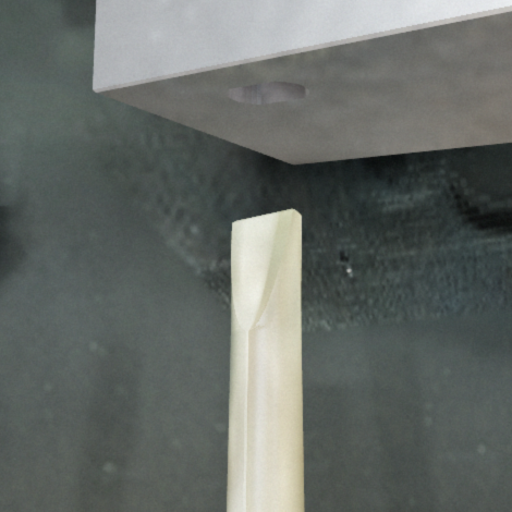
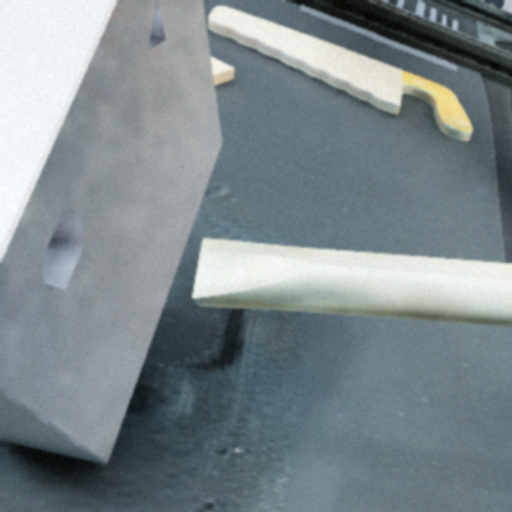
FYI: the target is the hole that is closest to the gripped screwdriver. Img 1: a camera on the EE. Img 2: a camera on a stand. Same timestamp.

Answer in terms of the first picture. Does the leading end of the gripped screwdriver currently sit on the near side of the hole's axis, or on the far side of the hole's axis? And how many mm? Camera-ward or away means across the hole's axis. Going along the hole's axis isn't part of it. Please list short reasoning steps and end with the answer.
The first picture: leading end at (266, 216), hole at (267, 93)
The second picture: leading end at (199, 272), hole at (64, 252)
Let g be the gap along the axis, d the offset away from the first picture's camera, and s the offset to the right in the first picture
s ≈ -0.2 mm
In the first picture it looks 21.0 mm out along the axis: 0.96 g + 0.29 d = 21.0
In the second picture it looks -3.5 mm across the axis (down is positive): 0.79 d - 0.61 s = -3.5
Solving: g = 23.3 mm, d = -4.6 mm
Answer: 4.6 mm to the near side

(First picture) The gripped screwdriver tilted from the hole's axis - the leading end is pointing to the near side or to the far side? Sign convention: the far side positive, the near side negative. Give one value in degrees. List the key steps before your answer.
If it were straight, the gripped screwdriver would be seen about 83° from end-on
It's seen about 68° from end-on
Its rear end leans 83 - 68 = 15° to the near side, so its leading end points to the far side
Answer: +15

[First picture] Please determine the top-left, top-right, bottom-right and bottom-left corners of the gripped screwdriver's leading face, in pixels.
(230, 220), (293, 206), (302, 213), (241, 226)

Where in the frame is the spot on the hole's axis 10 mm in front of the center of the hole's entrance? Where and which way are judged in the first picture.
(267, 146)

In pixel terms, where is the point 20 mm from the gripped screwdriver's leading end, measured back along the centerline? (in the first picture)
(265, 332)

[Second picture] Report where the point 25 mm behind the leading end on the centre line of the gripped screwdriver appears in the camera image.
(336, 282)

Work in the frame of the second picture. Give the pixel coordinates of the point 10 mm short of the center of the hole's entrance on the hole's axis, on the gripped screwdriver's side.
(123, 269)

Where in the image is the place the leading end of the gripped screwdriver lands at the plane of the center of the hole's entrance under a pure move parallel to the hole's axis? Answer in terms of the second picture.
(60, 229)

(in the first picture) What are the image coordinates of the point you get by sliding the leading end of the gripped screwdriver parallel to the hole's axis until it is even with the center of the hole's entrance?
(266, 86)

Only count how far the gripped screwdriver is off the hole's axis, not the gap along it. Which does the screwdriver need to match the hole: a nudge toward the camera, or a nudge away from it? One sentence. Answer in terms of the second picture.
It needs a nudge away from the camera.

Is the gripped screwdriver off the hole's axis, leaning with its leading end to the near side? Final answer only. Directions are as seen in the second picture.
no

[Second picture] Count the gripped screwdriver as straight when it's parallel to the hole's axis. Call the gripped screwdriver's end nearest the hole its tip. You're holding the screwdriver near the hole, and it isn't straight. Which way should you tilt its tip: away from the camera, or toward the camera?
toward
